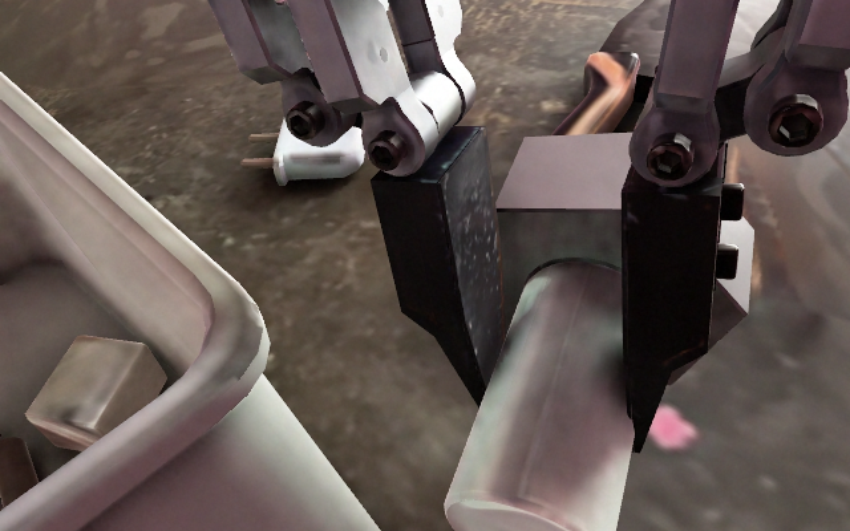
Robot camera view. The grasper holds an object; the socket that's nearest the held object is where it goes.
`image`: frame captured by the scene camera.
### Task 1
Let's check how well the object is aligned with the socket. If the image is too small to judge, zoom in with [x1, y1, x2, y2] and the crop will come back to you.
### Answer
[380, 121, 790, 531]
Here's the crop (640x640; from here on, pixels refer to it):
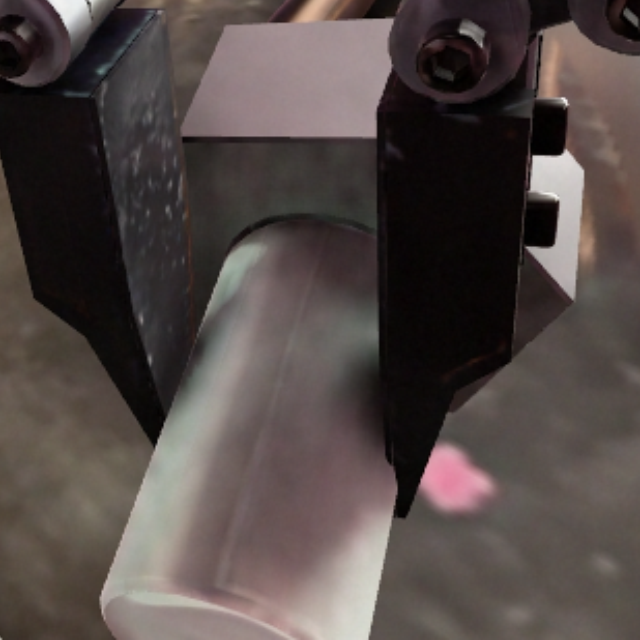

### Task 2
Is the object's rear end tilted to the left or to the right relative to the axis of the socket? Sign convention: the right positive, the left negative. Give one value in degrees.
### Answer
0

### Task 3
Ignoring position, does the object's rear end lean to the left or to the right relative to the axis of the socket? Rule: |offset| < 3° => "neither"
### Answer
neither

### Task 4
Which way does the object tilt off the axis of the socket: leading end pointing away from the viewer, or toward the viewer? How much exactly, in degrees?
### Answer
0°

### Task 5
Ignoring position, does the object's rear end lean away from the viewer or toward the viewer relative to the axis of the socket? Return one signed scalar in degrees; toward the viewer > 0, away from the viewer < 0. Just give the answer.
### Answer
0

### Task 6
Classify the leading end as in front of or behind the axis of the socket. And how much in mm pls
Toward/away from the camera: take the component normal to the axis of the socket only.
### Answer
1.5 mm in front

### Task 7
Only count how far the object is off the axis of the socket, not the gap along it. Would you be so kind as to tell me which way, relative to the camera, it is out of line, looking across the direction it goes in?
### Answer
Toward the camera
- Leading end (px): (325, 288)
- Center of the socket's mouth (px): (325, 287)
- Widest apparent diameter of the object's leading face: 213 px
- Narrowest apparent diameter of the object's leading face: 131 px
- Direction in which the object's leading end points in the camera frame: [0.36, -0.71, 0.61]
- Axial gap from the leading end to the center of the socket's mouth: 1.4 mm
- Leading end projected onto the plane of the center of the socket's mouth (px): (327, 280)
